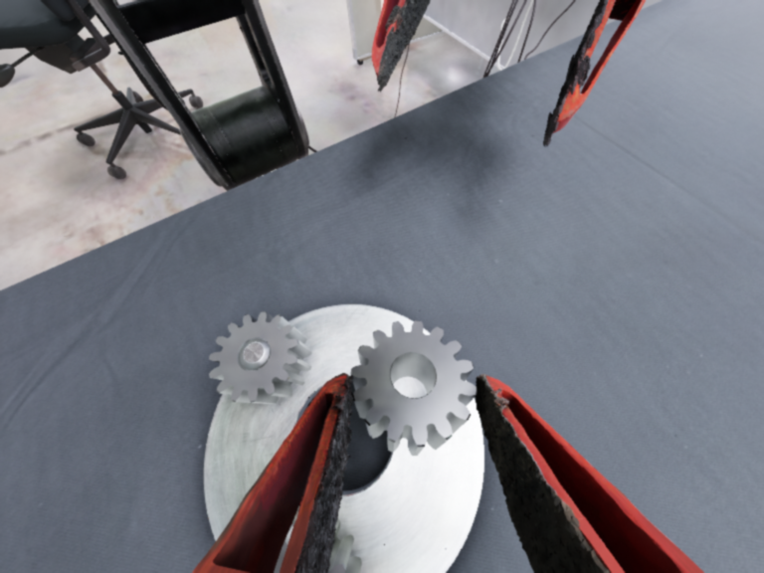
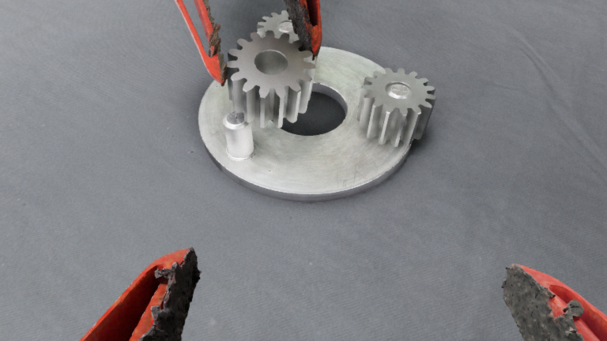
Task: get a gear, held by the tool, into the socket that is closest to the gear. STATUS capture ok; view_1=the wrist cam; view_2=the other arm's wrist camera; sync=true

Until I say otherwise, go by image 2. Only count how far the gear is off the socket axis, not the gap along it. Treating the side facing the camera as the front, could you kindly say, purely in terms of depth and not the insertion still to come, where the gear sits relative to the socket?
In front of it
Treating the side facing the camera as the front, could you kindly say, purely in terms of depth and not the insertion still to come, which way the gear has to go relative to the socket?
Toward the back
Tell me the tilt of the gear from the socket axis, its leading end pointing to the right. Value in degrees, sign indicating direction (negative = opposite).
-5
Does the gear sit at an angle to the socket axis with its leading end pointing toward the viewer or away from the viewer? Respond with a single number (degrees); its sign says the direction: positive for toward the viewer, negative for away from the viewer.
-12
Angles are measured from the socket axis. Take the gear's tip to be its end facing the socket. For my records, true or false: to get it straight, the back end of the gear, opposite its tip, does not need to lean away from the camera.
False
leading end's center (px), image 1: (408,395)
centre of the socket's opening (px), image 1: (344,433)
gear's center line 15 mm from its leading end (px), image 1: (411,383)
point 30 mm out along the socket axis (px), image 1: (332,438)
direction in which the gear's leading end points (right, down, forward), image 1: [0.02, 0.60, 0.80]
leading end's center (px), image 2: (269,95)
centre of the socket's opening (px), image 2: (307,106)
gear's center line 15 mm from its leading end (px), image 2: (270,76)
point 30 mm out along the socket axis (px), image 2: (308,67)
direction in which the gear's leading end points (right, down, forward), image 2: [-0.10, 0.46, 0.88]
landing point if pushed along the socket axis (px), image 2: (272,137)
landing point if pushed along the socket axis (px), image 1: (404,398)
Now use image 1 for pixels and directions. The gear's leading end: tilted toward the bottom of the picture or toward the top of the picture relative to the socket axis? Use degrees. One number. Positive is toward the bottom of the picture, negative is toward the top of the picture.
13
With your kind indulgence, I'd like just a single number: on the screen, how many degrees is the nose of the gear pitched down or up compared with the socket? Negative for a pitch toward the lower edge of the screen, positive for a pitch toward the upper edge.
-13°
